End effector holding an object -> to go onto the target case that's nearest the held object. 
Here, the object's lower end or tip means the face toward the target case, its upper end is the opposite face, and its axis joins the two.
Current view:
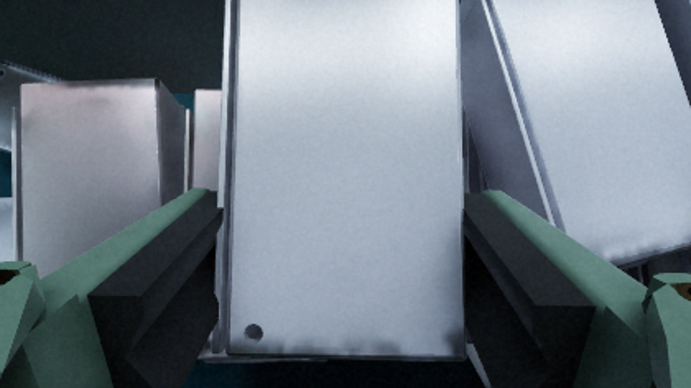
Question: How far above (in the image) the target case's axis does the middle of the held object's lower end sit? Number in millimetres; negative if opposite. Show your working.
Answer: Lower end at (343, 170), target case at (402, 177)
Gap along the axis ≈ 29.5 mm
Pushed straight on, it lands at (338, 189)
Its miss has a component of 12.3 px toward the bottom of the picture
Scale that way ≈ 2.65 px/mm
Offset = 12.3 / 2.65 = 4.6 mm
=> -4.6
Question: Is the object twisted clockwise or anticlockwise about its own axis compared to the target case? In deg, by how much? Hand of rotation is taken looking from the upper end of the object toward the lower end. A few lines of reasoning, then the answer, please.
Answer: Across its lower end, its midline runs from (254, 170) to (434, 169)
Matched to the target case, that would run from (254, 171) to (434, 169)
So it's rolled about 0°
=> 0°
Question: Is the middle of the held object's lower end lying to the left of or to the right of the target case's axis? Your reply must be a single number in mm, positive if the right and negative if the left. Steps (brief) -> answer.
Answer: Lower end at (343, 170), target case at (402, 177)
Gap along the axis ≈ 29.5 mm
Pushed straight on, it lands at (338, 189)
Its miss has a component of 64.4 px to the left
Scale that way ≈ 2.68 px/mm
Offset = 64.4 / 2.68 = 24.0 mm
=> -24.0
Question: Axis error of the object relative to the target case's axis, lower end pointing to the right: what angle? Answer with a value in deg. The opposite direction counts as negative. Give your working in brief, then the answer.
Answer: Lower end at (343, 170)
30 mm back along its center line: (339, 135)
If it were straight, that would be at (350, 137)
The difference has a component of 11.1 px to the left
At about 4.49 px/mm, that's 11.1 / 4.49 = 2.5 mm
Its upper end leans asin(2.5 / 30) = 5° that way, so its lower end points to the right
=> 5
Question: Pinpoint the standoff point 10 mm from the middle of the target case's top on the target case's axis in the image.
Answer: (408, 170)
